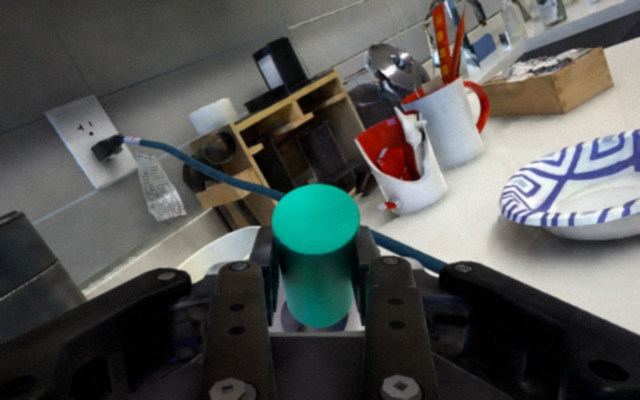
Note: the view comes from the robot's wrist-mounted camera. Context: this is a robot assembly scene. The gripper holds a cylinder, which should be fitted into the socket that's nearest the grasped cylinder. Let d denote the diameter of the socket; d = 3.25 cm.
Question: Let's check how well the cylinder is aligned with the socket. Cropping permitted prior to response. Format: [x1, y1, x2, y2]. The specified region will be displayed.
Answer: [220, 150, 450, 380]
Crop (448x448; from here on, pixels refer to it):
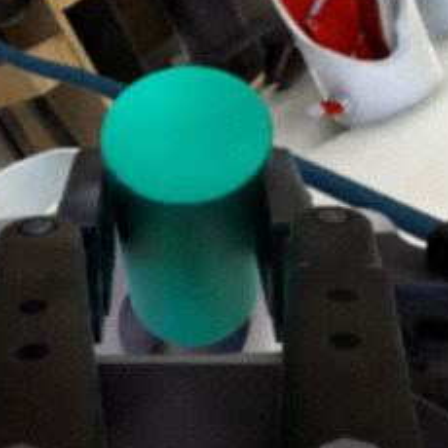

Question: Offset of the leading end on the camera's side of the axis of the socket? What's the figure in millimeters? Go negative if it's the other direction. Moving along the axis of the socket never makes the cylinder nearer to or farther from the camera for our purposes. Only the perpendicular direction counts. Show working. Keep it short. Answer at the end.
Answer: Leading end at [194, 284], socket at [183, 318]
Gap along the axis ≈ 14.2 mm
Pushed straight in, it lands at [202, 308]
Its miss has a component of 2.1 px away from the camera
Scale that way ≈ 3.86 px/mm
Offset = 2.1 / 3.86 = 0.5 mm
So: -0.5

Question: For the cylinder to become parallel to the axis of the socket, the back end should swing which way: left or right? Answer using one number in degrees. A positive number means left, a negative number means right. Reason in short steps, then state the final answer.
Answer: Leading end at [194, 284]
50 mm back along its center line: [185, 163]
If it were straight, that would be at [155, 171]
The difference has a component of 30.3 px right
At about 5.44 px/mm, that's 30.3 / 5.44 = 5.6 mm
Its back end leans asin(5.6 / 50) = 6° that way, so its leading end points left
So: +6

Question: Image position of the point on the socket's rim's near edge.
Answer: [206, 381]

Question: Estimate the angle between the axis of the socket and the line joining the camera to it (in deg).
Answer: 24 deg

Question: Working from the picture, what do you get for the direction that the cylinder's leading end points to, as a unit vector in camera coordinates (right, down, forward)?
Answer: [0.03, 0.62, 0.78]
